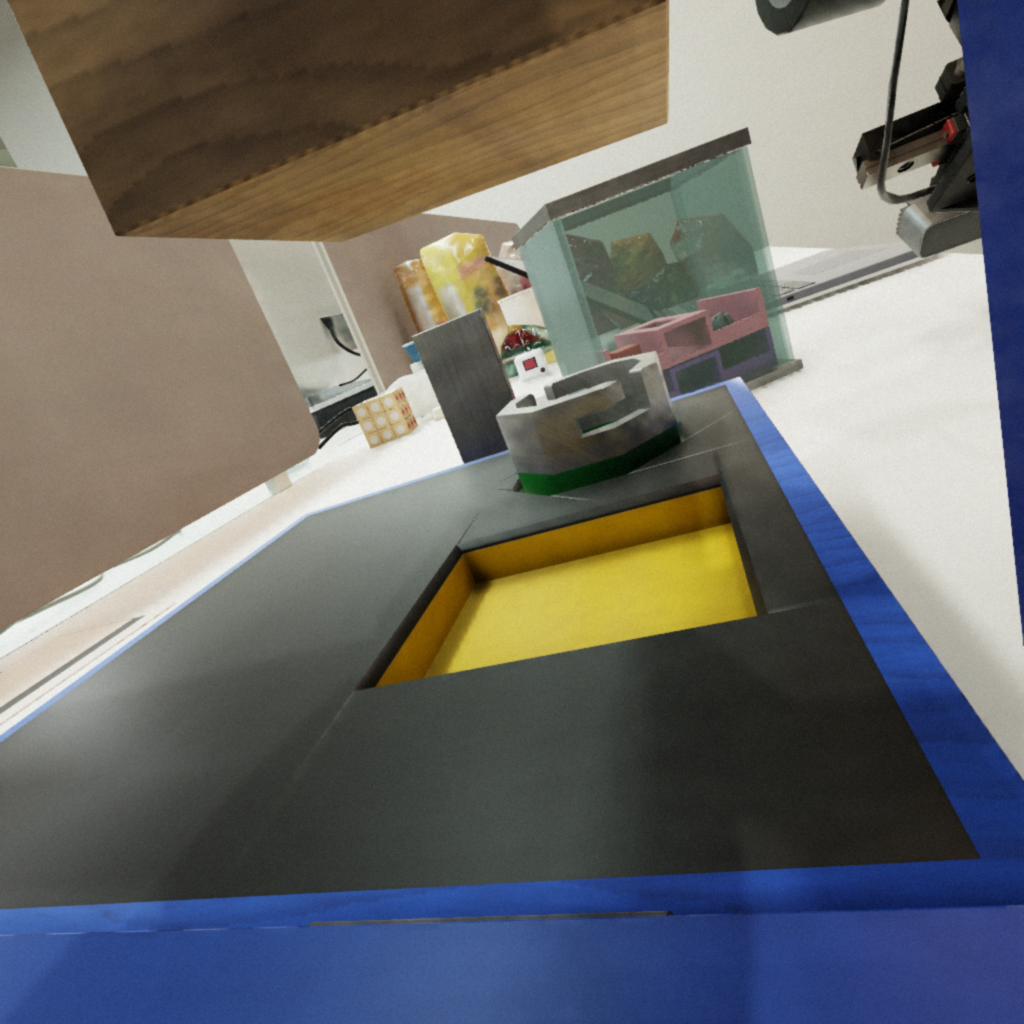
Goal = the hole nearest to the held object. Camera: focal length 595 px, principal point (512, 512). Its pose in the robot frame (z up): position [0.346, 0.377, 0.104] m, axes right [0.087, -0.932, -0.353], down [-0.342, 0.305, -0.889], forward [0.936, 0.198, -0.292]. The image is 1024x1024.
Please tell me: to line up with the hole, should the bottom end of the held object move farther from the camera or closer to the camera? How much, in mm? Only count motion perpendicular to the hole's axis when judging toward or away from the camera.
13 mm farther
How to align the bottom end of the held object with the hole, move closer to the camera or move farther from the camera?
Farther
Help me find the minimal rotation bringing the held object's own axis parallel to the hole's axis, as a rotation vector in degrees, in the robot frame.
[-5, 1, 0]
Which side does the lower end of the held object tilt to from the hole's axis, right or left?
Left
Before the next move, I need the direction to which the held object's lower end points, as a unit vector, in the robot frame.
[0.02, 0.09, -1.00]
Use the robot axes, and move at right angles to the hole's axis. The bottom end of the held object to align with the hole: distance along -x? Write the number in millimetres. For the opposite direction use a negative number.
-13
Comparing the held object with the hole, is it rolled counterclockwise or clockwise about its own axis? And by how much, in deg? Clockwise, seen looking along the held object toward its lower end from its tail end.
1 degree clockwise
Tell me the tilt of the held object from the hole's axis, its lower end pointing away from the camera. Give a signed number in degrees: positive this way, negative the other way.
2
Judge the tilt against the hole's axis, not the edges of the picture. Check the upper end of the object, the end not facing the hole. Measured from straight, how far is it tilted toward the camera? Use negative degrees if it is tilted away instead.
2°
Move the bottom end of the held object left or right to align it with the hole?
Left
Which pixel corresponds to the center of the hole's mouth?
(562, 567)
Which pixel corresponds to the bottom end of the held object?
(438, 170)
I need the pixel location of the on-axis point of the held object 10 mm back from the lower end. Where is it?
(410, 74)
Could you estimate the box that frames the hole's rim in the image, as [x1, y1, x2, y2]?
[356, 473, 764, 689]
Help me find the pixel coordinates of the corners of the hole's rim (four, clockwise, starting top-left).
(457, 544), (722, 473), (764, 612), (356, 689)
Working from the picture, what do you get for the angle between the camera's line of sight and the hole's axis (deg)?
66
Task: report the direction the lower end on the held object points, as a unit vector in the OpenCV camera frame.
[0.27, 0.91, 0.33]
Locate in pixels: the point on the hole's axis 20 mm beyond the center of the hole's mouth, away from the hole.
(521, 460)
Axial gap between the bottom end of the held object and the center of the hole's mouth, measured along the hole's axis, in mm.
60 mm
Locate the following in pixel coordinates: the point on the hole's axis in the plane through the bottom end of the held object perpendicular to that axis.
(423, 203)
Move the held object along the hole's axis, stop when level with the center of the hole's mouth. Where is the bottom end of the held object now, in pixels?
(594, 595)
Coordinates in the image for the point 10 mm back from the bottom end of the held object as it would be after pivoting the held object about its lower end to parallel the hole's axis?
(404, 77)
